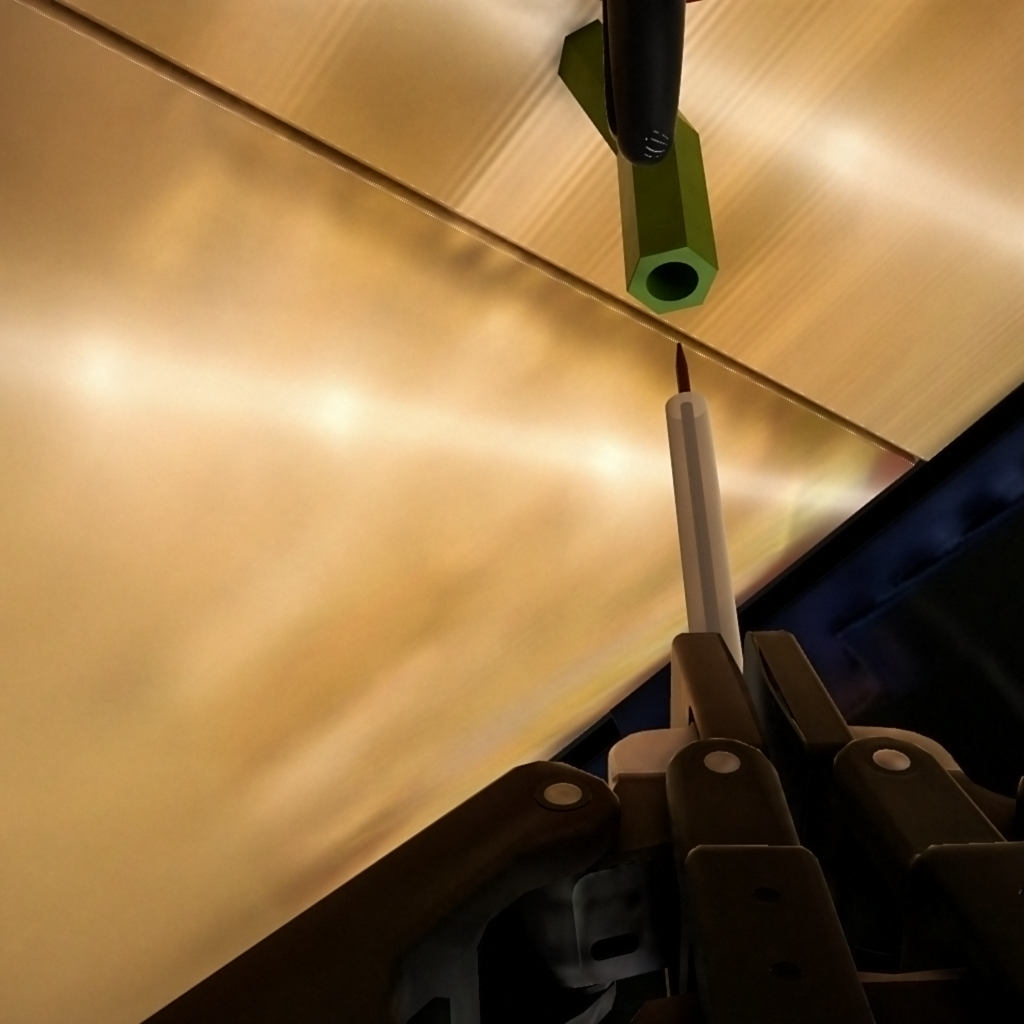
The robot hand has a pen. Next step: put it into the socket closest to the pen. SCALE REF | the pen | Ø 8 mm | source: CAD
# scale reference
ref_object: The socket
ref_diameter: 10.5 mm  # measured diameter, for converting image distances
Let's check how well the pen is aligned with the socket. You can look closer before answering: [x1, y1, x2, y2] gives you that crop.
[550, 200, 840, 490]
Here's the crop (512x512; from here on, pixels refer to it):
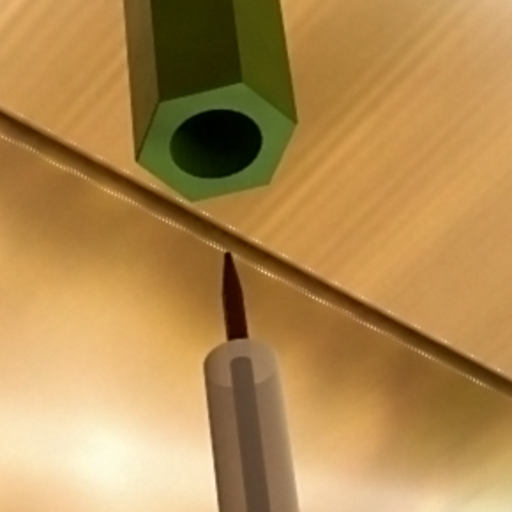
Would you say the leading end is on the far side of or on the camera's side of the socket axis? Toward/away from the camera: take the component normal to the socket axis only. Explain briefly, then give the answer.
Leading end at [227, 254], socket at [215, 144]
Gap along the axis ≈ 14.1 mm
Pushed straight in, it lands at [218, 166]
Its miss has a component of 21.8 px away from the camera
Scale that way ≈ 6.47 px/mm
Offset = 21.8 / 6.47 = 3.4 mm
=> far side
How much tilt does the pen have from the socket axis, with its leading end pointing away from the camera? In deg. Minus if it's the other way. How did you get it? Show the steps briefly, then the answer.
If it were straight, the pen would be seen about 46° from end-on
It's seen about 47° from end-on
Its back end leans 47 - 46 = 1° away from the camera, so its leading end points towards the camera
=> -1
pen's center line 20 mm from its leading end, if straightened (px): [242, 390]
